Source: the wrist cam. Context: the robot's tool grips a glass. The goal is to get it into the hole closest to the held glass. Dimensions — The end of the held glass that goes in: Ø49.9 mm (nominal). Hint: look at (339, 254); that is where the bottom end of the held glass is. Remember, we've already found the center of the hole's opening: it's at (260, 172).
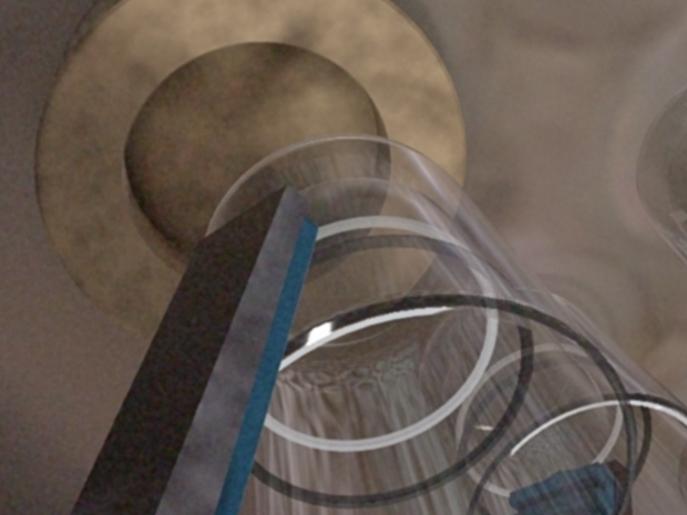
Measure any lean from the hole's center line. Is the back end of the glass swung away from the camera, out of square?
Yes

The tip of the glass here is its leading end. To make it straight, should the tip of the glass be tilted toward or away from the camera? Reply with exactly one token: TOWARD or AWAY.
AWAY

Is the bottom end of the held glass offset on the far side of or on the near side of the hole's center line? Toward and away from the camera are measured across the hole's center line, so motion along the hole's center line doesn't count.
Far side

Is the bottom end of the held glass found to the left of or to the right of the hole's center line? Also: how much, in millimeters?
Right, 8.7 mm

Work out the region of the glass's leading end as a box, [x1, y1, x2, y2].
[201, 130, 469, 366]

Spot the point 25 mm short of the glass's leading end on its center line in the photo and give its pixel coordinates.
(364, 335)

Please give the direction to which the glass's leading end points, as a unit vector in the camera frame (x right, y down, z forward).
[-0.21, -0.40, 0.89]

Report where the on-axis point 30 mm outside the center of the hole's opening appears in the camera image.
(277, 233)

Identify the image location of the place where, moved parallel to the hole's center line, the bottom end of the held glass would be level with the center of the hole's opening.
(318, 203)

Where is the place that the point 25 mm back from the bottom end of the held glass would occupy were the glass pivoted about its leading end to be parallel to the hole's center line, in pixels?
(366, 321)

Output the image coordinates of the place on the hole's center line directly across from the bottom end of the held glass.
(273, 221)

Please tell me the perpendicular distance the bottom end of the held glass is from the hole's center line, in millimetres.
13.2 mm
